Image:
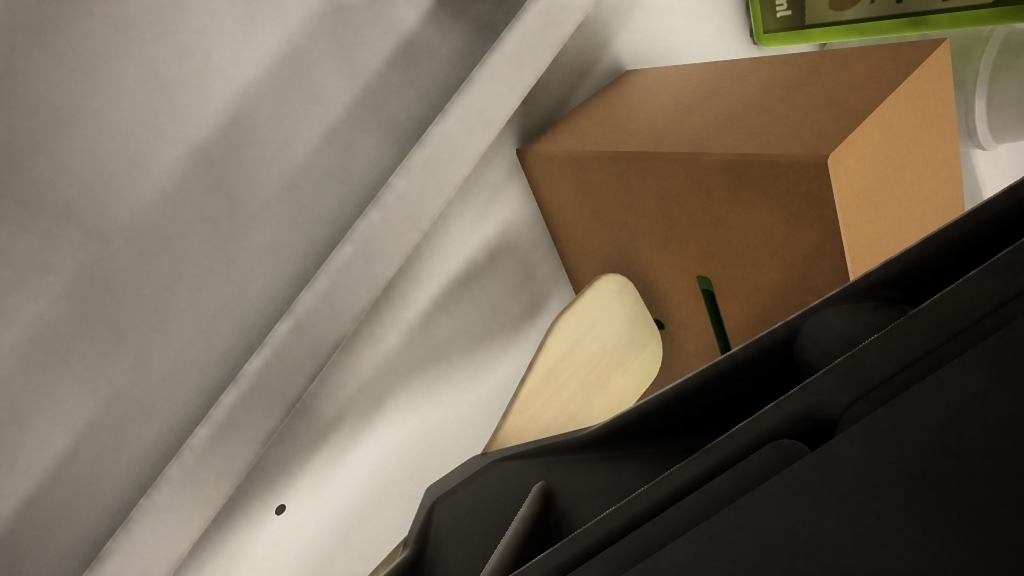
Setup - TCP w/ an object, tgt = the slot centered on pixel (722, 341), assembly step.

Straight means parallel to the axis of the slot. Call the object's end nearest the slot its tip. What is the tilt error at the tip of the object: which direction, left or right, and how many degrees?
Left, 3°

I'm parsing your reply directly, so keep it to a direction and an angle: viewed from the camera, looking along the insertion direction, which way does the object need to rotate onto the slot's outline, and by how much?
clockwise 11°

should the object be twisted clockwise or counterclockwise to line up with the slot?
clockwise

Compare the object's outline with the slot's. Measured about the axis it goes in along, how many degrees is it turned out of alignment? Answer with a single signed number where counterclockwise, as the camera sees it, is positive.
+11 degrees

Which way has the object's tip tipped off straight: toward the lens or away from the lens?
Away from the lens, by 4°.

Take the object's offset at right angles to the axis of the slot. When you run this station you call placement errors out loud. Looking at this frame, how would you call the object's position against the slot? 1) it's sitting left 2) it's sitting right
1

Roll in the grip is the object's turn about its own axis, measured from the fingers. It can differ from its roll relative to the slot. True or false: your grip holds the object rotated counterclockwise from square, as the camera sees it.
False

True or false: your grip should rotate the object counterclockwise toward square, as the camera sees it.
True
